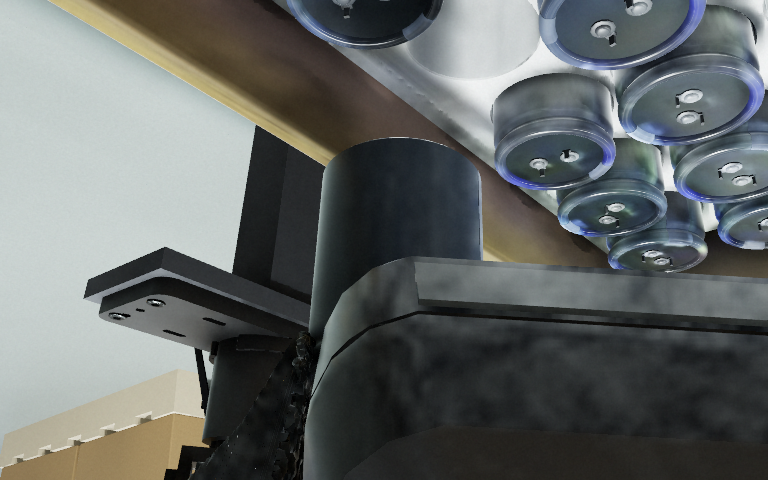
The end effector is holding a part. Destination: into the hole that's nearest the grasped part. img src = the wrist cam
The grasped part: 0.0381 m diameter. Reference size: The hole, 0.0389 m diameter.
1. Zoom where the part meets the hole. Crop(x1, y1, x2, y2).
crop(270, 0, 670, 400)
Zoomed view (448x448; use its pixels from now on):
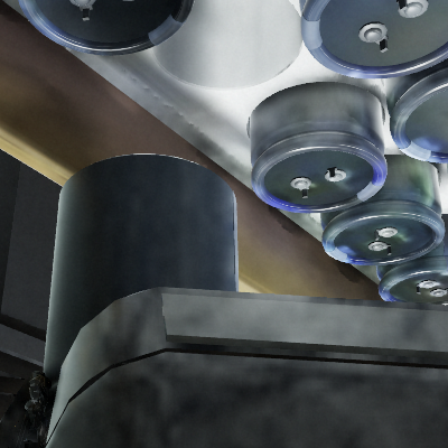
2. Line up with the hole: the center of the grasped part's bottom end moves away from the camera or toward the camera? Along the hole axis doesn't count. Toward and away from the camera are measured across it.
Away
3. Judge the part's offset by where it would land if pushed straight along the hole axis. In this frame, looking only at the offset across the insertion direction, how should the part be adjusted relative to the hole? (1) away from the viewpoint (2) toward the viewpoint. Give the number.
1
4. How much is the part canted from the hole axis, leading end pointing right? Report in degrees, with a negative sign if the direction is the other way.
-1
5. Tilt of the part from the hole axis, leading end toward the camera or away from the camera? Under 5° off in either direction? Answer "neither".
neither
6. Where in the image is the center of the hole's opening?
(226, 41)
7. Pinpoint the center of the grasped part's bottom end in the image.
(147, 201)
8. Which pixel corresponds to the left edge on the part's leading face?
(60, 201)
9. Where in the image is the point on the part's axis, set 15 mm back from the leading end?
(145, 262)
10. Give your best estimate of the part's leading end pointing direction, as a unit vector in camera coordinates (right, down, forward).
[0.04, -0.89, 0.46]
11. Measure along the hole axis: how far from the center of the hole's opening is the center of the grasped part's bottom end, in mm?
55.3 mm
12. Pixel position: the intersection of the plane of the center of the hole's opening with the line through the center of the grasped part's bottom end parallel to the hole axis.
(157, 9)
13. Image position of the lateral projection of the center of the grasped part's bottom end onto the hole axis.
(226, 228)
